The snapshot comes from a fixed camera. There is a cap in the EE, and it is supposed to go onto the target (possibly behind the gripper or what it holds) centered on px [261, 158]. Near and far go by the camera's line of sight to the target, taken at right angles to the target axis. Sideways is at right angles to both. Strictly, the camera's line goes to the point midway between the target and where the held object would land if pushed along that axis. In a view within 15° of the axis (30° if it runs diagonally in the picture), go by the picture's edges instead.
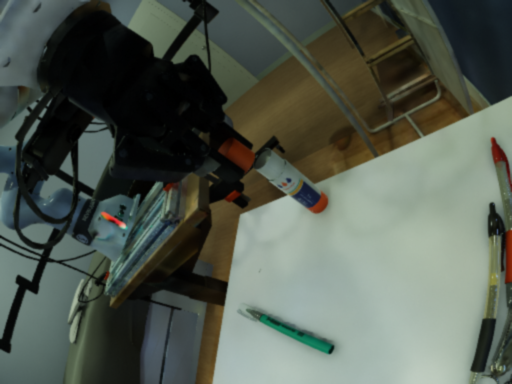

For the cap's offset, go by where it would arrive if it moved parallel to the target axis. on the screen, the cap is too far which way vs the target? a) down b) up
a
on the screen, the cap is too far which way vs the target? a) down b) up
a
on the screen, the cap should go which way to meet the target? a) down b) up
b
